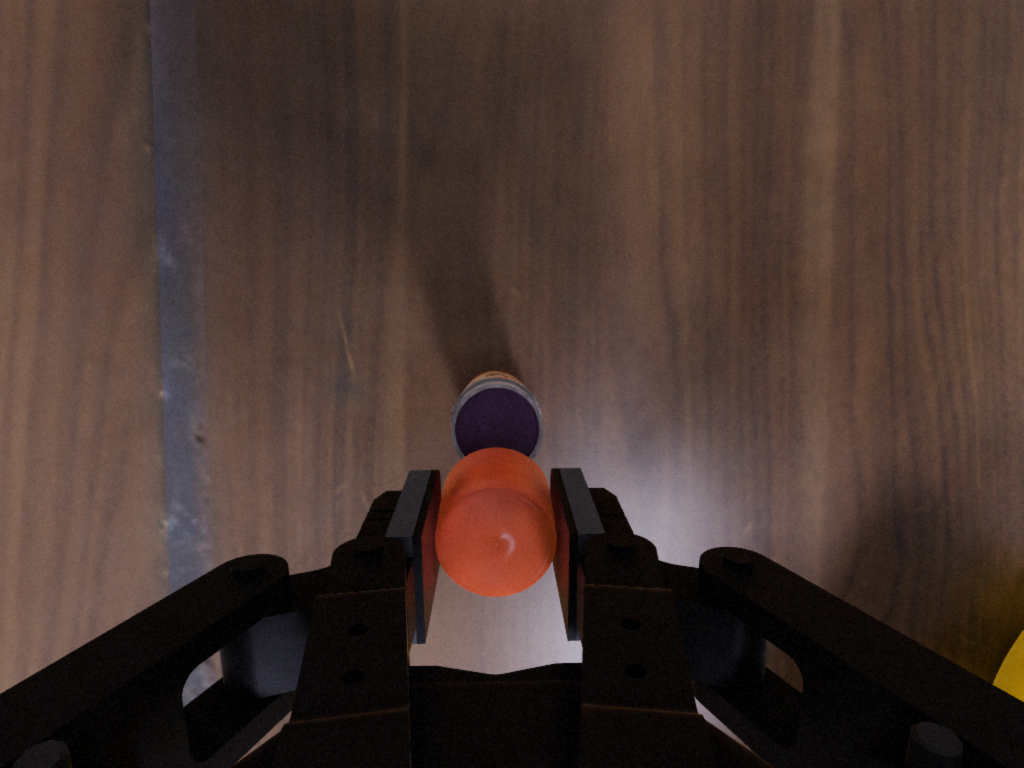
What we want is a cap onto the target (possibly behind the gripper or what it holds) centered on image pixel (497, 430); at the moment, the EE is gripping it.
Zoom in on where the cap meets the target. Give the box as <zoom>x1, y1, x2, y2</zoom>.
<zoom>330, 280, 650, 600</zoom>
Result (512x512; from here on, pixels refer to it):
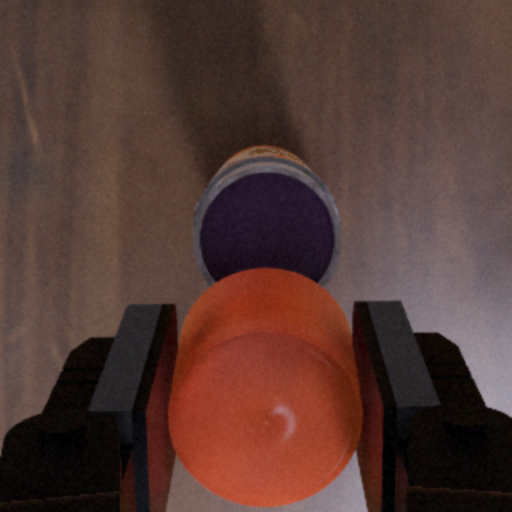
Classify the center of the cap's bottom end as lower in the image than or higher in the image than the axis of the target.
lower
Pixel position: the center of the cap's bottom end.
(266, 350)
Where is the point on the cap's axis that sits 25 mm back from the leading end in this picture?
(265, 422)
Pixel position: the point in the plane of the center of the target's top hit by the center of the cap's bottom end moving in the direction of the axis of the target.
(265, 334)
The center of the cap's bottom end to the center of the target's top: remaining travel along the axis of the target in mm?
Can't tell exactly when looking along the axis: about 4 to 23 mm. A look from the side would help.
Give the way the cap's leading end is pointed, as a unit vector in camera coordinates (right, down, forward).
[-0.02, -0.22, 0.98]
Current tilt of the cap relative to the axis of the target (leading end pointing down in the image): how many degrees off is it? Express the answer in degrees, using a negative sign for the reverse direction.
-10
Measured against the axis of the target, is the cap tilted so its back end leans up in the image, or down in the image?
down
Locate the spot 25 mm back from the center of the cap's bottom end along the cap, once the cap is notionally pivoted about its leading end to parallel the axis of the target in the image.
(267, 391)
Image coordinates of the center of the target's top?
(267, 240)
